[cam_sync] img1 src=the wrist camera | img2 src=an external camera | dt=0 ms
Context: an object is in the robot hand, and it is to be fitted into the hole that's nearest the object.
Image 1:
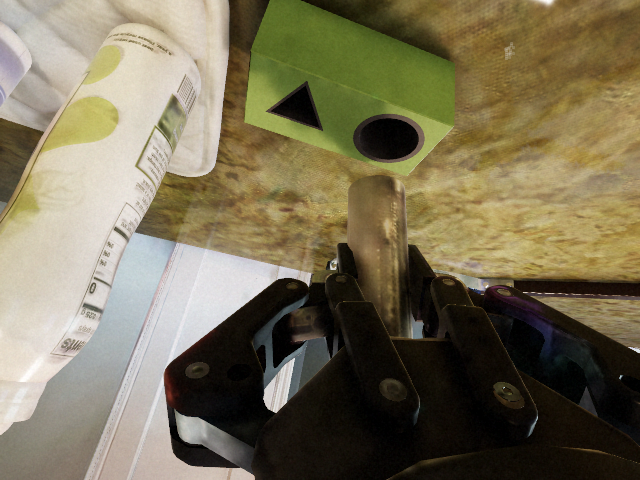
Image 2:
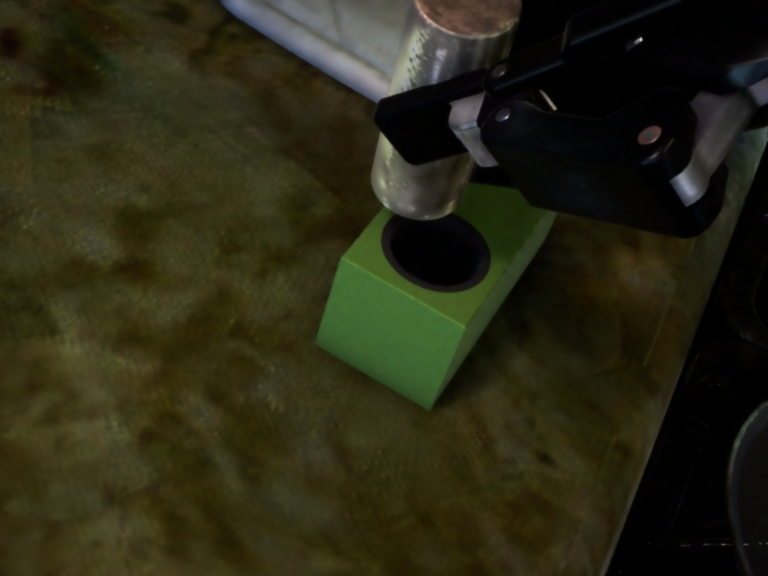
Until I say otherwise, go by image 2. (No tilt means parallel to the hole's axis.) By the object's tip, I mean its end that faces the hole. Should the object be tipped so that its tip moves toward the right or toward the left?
Its tip should move toward the left.
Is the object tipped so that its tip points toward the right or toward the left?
Its tip points toward the right.
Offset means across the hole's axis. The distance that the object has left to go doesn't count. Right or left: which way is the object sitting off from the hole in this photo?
left
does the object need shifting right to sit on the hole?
yes
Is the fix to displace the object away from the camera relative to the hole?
No
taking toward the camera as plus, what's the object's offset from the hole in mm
-1.3 mm
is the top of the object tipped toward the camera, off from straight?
yes
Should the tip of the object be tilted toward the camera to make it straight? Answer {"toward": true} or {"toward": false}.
{"toward": true}
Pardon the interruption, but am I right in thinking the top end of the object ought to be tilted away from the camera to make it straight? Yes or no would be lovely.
Yes
